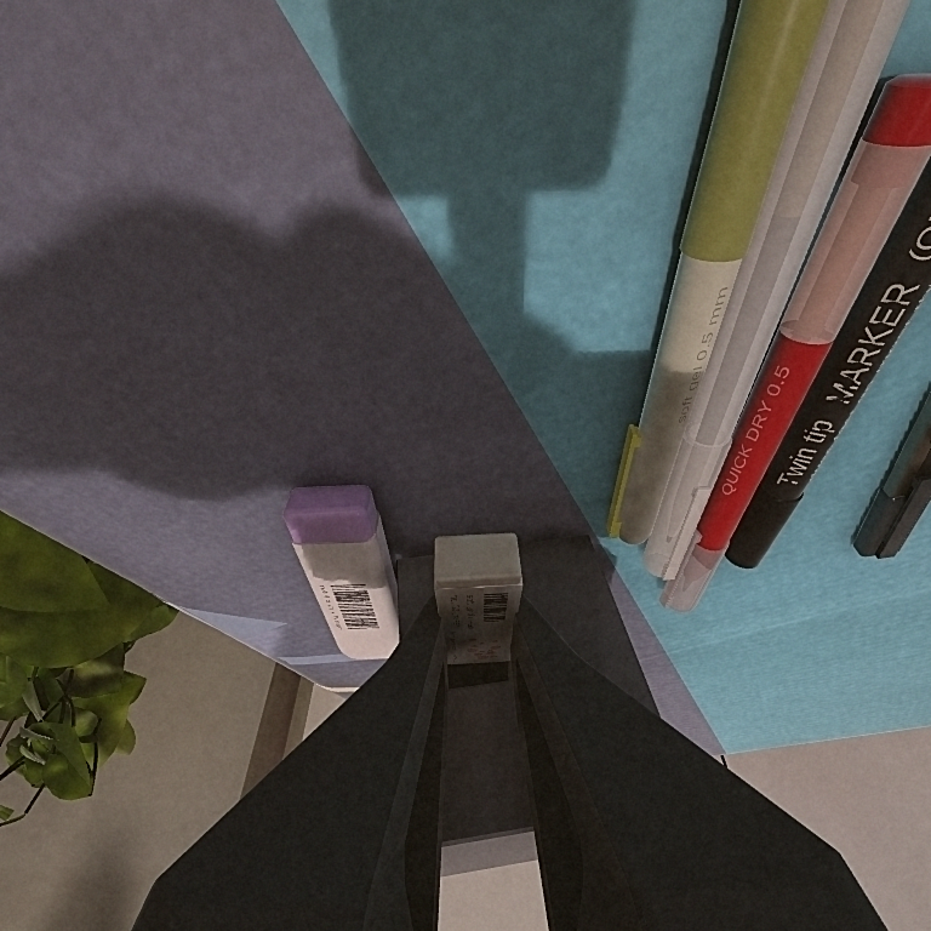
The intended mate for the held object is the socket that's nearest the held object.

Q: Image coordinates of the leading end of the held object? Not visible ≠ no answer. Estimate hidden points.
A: (477, 645)
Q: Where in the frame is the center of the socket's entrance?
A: (479, 659)
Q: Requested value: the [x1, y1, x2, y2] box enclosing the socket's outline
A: [441, 630, 520, 689]
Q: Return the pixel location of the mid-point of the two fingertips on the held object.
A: (477, 613)
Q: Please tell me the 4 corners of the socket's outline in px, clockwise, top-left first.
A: (441, 640), (510, 630), (520, 678), (446, 689)
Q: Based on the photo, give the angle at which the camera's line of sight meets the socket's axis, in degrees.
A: 24
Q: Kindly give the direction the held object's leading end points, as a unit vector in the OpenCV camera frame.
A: [0.02, 0.62, 0.79]
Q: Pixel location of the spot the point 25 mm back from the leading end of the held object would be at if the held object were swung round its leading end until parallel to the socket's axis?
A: (475, 596)
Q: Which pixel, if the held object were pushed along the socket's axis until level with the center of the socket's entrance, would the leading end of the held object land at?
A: (477, 651)
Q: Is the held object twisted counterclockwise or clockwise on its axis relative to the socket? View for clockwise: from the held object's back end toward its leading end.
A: Clockwise
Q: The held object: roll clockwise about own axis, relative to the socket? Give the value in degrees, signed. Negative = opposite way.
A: 5
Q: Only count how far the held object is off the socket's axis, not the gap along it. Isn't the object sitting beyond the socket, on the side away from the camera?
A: Yes
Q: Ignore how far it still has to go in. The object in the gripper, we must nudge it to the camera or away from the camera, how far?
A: To the camera, 2.1 mm.
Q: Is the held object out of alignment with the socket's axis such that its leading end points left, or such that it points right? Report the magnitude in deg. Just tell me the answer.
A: 1 deg left
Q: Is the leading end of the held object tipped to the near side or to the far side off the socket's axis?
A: Far side
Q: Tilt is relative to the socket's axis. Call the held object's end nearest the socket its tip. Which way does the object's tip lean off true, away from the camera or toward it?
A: Away
